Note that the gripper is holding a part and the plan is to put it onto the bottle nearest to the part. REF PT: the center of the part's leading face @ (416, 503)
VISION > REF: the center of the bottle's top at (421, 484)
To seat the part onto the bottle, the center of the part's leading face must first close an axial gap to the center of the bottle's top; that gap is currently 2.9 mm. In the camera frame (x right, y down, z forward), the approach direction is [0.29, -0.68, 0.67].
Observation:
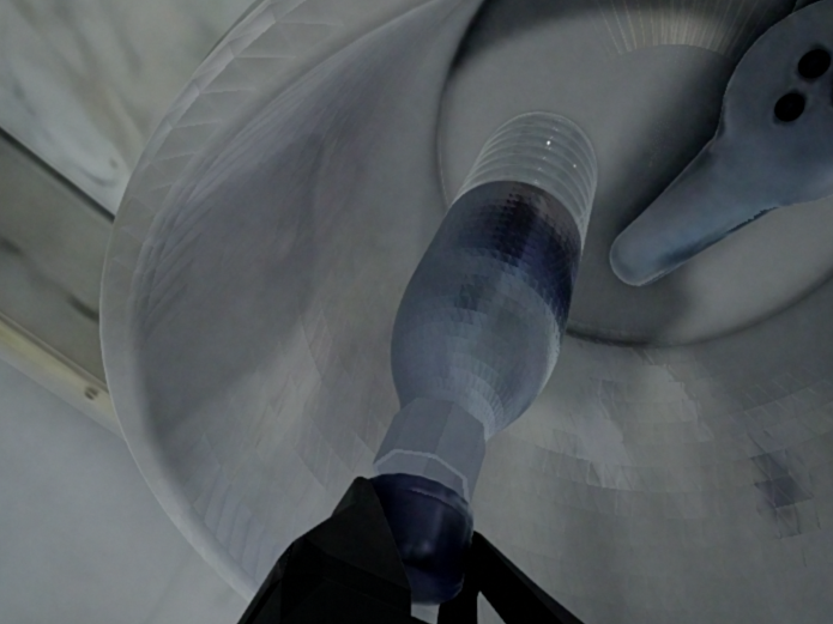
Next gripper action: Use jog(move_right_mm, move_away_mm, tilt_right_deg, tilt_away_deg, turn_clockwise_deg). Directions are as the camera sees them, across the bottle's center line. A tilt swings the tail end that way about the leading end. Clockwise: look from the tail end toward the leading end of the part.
jog(-0.4, -5.4, -5, -4, 0)
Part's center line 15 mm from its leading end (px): (403, 550)
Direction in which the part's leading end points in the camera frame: [0.22, -0.75, 0.62]
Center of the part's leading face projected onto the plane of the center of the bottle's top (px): (418, 495)
